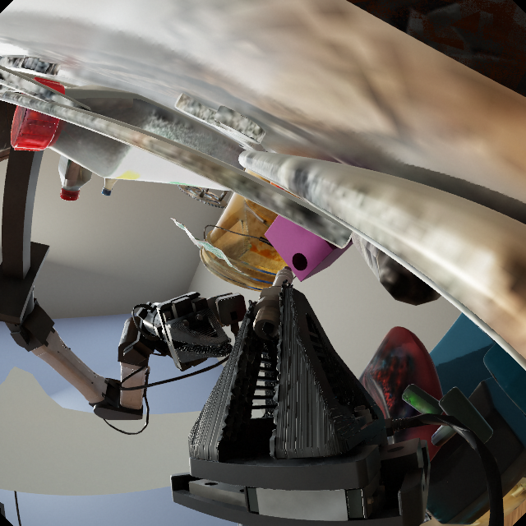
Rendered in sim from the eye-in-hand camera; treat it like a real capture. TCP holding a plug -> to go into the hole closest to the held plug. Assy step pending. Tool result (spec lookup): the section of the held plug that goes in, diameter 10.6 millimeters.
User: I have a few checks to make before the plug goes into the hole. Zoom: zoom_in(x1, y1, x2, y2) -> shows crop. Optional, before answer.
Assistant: zoom_in(210, 200, 320, 310)
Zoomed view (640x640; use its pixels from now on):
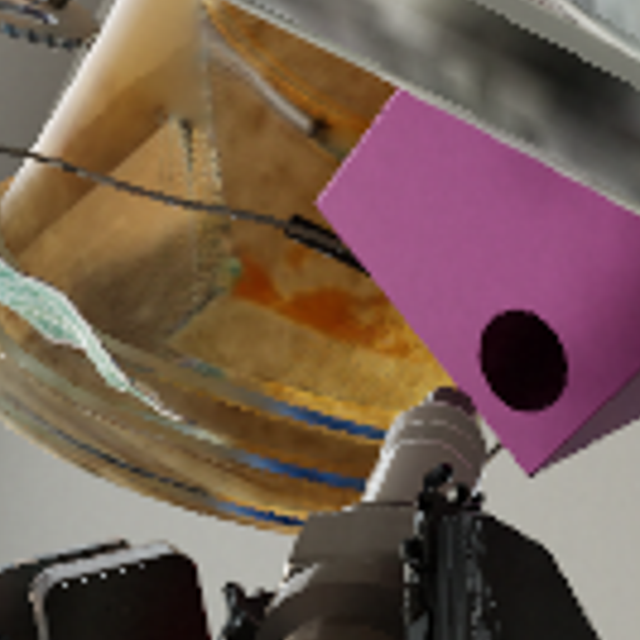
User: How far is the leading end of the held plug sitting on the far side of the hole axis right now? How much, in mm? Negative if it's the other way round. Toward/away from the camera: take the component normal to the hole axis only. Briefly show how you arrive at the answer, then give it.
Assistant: Leading end at (449, 407), hole at (522, 361)
Gap along the axis ≈ 10.7 mm
Pushed straight in, it lands at (506, 382)
Its miss has a component of 22.8 px to the far side
Scale that way ≈ 6.92 px/mm
Offset = 22.8 / 6.92 = 3.3 mm
So: 3.3
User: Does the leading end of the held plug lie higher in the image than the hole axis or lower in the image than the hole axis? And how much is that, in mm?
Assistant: lower, 1.5 mm
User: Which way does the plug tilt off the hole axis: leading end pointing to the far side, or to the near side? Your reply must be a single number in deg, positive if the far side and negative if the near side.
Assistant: 21
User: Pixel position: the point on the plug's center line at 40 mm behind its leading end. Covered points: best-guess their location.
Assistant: (378, 626)
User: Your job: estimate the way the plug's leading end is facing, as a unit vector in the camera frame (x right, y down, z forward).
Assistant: [0.23, -0.45, 0.86]
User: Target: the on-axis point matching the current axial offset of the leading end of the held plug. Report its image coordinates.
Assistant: (465, 385)
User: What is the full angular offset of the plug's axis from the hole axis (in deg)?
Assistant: 30°
